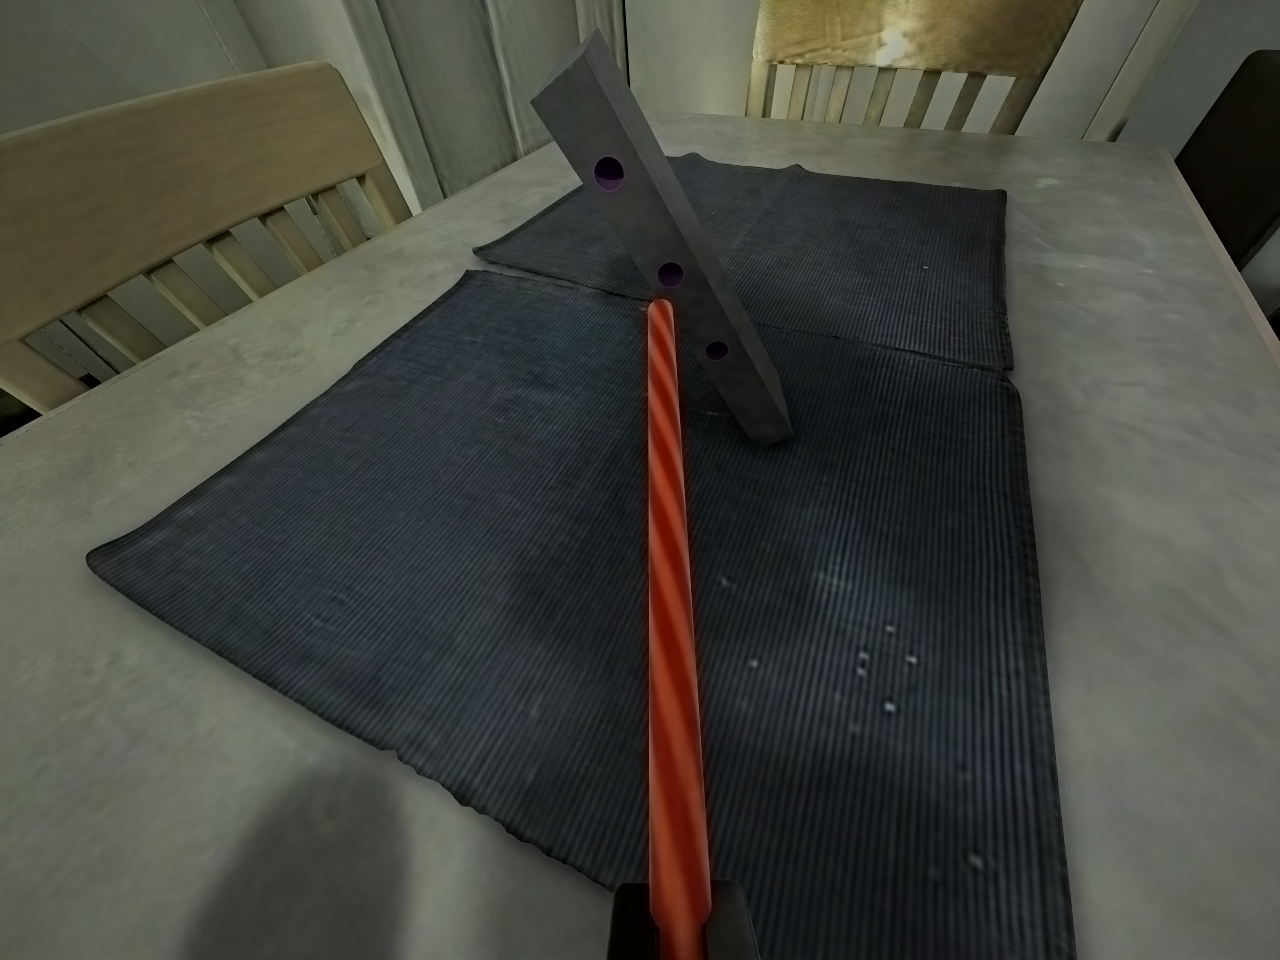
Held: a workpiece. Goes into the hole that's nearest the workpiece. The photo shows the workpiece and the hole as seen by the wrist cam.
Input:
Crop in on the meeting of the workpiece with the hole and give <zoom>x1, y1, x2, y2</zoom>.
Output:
<zoom>540, 210, 730, 400</zoom>
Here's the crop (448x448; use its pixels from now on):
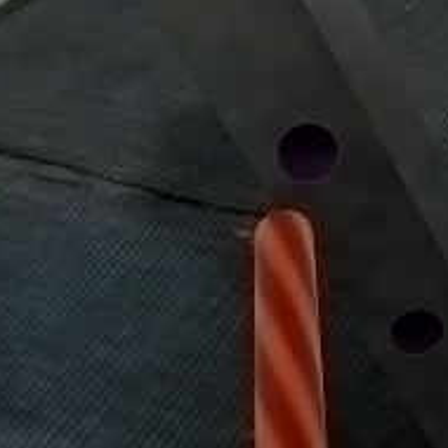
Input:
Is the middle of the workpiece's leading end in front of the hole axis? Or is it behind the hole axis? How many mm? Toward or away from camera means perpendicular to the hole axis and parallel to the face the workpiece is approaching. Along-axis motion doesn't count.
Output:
in front, 7.0 mm
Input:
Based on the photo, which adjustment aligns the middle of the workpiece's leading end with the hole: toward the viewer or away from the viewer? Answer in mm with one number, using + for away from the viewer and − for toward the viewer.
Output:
7.0
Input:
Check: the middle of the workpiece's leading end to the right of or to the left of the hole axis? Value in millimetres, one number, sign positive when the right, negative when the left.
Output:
-4.0
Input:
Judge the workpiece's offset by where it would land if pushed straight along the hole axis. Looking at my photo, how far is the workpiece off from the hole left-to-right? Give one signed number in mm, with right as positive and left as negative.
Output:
-4.0 mm
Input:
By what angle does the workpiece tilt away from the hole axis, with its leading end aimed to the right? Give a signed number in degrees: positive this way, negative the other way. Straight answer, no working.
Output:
-1
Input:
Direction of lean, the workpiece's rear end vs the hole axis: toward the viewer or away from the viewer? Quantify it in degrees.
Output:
0°
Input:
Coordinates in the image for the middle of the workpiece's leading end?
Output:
[284, 235]
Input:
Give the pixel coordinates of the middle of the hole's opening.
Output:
[307, 153]
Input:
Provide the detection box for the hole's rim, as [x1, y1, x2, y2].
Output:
[277, 123, 337, 181]
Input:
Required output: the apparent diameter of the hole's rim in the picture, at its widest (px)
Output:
60 px
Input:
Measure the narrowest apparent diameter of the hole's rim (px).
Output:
57 px
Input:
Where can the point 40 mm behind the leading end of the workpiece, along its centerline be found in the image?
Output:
[289, 404]
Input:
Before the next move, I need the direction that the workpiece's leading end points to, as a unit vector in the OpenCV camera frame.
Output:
[0.01, -0.76, 0.64]
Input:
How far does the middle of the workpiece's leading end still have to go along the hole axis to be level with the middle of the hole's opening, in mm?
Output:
39.0 mm
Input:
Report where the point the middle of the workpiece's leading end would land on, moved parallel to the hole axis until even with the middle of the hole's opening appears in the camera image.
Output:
[284, 114]
